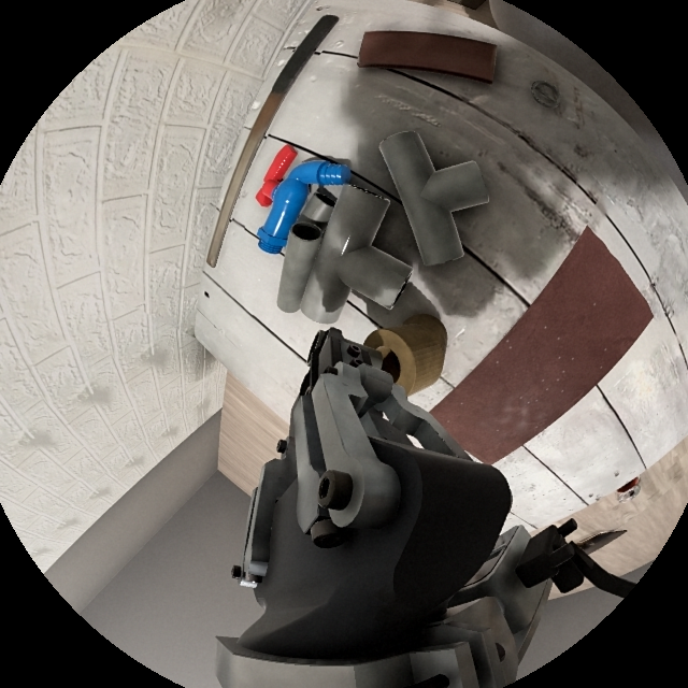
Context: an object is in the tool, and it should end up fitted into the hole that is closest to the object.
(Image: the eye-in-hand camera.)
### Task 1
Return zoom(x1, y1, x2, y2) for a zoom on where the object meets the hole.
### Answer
zoom(300, 280, 460, 440)
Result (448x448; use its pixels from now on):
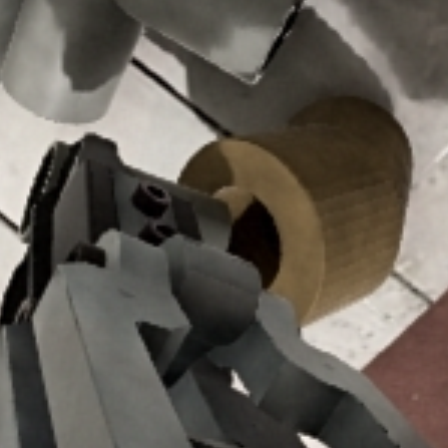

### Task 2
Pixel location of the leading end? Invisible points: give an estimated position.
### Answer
[207, 248]

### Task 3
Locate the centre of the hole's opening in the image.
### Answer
[238, 242]

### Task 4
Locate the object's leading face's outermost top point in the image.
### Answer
[218, 201]

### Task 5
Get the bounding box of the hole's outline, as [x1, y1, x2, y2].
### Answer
[199, 187, 281, 297]

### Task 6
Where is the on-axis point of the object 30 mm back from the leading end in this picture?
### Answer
[74, 203]

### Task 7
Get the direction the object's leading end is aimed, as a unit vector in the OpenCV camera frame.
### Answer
[0.92, 0.33, 0.23]

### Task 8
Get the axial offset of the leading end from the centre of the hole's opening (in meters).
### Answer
0.0068 m

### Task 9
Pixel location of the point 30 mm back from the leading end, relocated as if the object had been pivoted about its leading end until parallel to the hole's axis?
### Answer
[92, 282]

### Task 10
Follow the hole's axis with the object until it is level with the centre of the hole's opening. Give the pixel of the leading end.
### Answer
[229, 242]

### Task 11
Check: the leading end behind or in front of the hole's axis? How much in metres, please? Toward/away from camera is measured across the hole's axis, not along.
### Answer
Behind, 0.0026 m

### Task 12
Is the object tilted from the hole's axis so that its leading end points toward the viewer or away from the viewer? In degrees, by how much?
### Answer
Toward, 17°

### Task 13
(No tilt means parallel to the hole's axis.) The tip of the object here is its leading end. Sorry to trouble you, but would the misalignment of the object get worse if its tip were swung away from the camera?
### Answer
No

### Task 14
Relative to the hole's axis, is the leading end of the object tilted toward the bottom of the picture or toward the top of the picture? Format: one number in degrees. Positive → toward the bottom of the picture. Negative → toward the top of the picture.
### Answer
33

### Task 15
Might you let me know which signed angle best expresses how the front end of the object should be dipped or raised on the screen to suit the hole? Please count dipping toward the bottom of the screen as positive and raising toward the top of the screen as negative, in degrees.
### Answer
-33°
